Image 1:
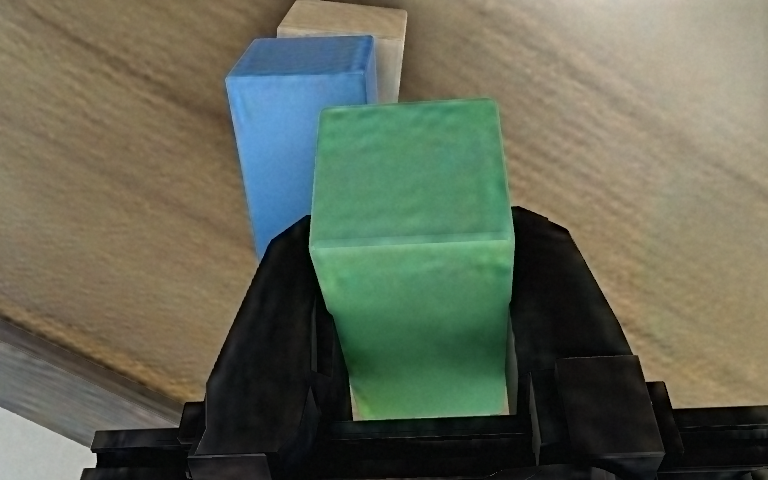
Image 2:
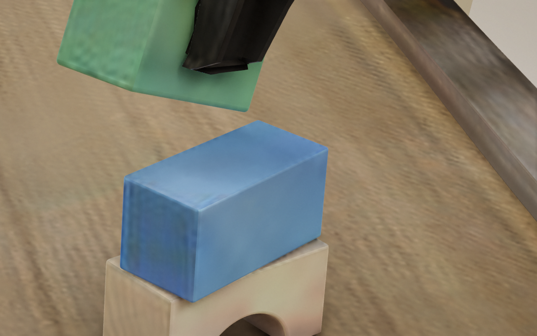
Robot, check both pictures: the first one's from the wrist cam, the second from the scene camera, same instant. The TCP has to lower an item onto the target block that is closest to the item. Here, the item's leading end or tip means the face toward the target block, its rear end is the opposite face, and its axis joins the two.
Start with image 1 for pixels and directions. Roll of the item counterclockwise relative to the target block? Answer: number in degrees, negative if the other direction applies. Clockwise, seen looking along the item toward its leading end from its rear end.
+1

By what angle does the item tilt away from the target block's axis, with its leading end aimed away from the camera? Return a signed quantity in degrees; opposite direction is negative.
-22

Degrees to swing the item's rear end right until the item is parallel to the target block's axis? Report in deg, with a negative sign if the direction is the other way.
-7

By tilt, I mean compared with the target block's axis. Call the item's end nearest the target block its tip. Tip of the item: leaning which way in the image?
Left

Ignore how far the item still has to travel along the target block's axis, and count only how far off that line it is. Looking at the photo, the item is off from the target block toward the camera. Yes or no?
Yes

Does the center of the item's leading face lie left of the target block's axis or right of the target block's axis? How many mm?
22 mm right

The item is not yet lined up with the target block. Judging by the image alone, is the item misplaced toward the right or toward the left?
Toward the right
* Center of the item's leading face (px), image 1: (417, 210)
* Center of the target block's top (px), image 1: (310, 204)
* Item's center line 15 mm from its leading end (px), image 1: (420, 275)
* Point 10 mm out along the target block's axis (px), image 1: (303, 227)
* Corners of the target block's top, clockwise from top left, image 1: (222, 76), (364, 69), (385, 314), (266, 317)
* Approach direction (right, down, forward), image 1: [0.05, -0.50, 0.87]
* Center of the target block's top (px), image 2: (228, 161)
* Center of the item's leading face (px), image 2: (153, 89)
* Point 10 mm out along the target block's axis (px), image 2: (230, 128)
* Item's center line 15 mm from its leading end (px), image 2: (169, 38)
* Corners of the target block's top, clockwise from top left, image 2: (120, 176), (254, 117), (331, 147), (199, 210)
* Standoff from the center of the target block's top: 16 mm
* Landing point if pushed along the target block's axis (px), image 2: (150, 141)
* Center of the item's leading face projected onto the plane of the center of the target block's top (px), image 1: (419, 175)

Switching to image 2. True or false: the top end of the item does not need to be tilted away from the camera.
True

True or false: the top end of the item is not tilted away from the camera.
False

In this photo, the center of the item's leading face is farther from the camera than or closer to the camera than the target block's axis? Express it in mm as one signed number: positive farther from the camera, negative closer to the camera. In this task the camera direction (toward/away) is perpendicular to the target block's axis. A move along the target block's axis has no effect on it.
+10

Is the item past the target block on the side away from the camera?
Yes
